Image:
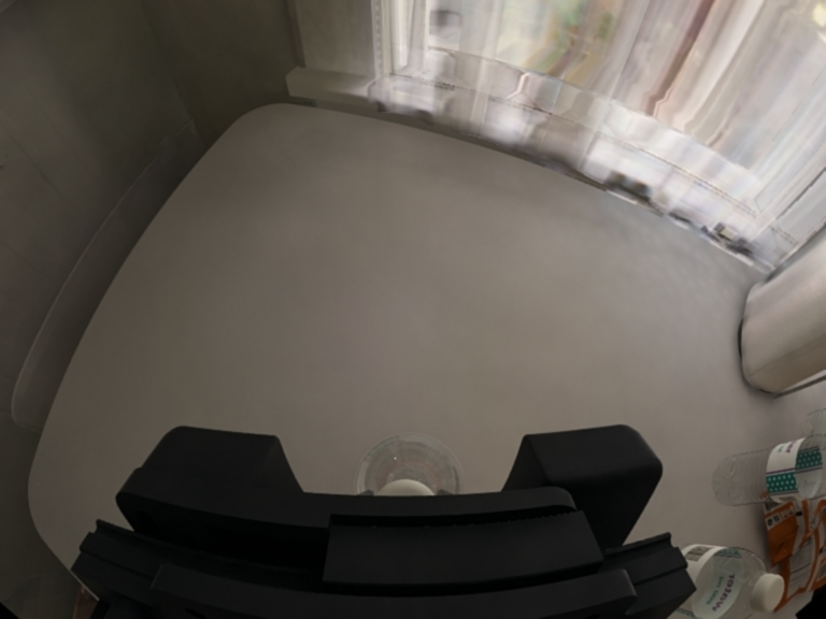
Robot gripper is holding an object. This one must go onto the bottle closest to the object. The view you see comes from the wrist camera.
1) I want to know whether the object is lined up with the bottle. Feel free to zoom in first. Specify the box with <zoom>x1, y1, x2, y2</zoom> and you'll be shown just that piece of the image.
<zoom>350, 450, 490, 590</zoom>
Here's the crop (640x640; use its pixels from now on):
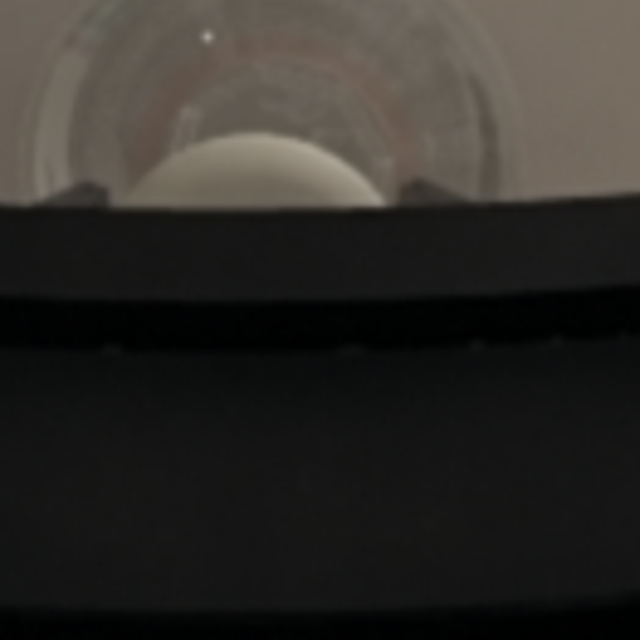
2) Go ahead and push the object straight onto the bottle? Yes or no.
No. Move the object 2.3 mm to the right and 9.7 mm toward the top of the picture. Then push it straight on.
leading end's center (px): (253, 280)
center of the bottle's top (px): (277, 177)
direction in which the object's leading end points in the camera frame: [-0.02, 0.44, 0.90]
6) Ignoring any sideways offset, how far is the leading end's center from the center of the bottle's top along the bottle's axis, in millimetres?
Hard to tell when looking along the axis: probably 0 to 14 mm. A look from the side would settle it.
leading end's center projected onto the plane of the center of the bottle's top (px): (253, 272)
